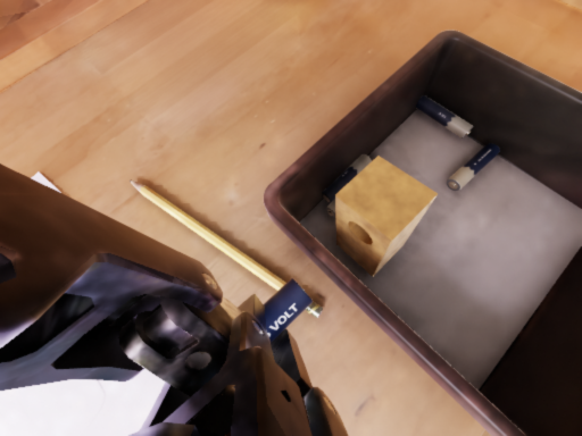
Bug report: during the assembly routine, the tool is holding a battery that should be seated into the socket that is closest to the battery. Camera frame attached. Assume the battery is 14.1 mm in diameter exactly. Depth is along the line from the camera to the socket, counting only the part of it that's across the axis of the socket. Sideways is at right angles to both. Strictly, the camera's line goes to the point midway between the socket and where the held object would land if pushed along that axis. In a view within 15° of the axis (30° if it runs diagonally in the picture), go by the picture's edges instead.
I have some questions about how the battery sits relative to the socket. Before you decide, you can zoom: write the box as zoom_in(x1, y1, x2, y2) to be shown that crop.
zoom_in(200, 180, 400, 380)
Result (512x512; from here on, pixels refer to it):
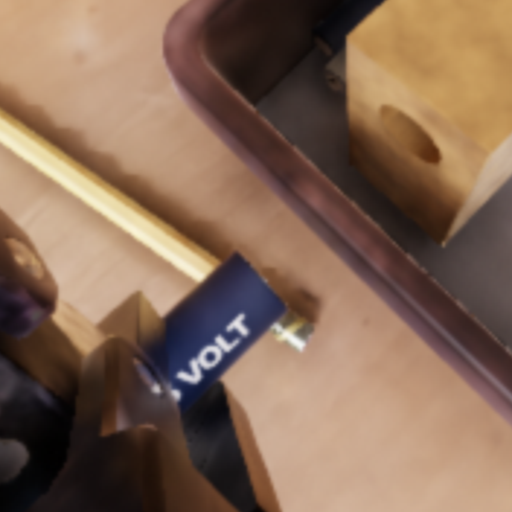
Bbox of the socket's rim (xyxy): [379, 104, 441, 164]
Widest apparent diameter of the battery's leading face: 82 px
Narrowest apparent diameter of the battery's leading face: 1 px
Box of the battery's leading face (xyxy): [236, 247, 290, 309]
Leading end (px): (263,278)
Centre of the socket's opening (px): (409,134)
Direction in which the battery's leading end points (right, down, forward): [0.74, -0.66, 0.14]
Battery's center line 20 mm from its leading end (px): (177,359)
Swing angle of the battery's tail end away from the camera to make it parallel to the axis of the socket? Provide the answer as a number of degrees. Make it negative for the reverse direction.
-2
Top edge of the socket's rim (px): (380,106)
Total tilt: 2°
